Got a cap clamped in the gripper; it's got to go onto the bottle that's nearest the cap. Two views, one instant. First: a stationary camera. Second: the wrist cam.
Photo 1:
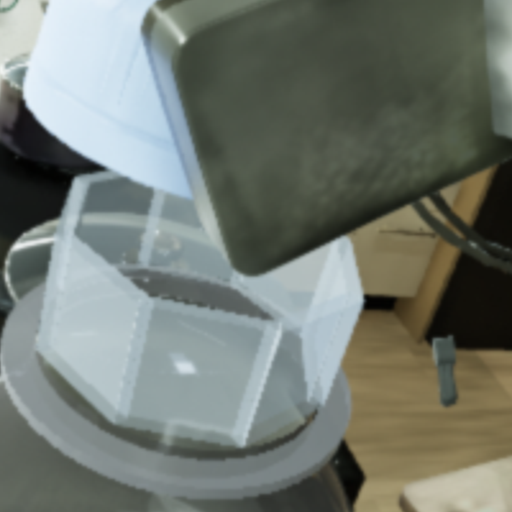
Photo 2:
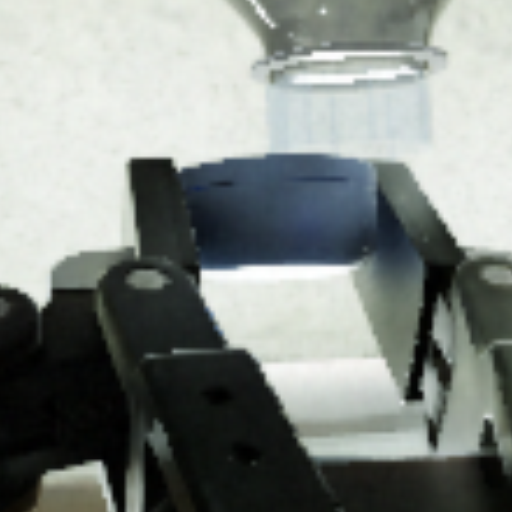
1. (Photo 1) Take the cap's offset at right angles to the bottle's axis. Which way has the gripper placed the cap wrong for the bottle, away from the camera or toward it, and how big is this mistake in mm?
Away from the camera, 13 mm.
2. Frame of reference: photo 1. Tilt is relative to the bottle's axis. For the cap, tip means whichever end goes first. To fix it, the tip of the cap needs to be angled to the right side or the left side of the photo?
It needs to be angled to the right side.
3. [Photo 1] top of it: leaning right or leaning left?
right
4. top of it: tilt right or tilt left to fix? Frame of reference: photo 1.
left
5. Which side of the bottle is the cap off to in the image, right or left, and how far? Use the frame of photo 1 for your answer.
Left, 4 mm
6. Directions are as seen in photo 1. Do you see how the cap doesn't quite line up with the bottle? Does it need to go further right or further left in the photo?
It needs to go further right.
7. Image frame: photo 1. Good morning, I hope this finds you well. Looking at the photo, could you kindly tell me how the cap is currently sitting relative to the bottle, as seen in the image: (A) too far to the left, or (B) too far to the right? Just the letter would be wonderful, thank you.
A
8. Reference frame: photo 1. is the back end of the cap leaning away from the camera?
yes
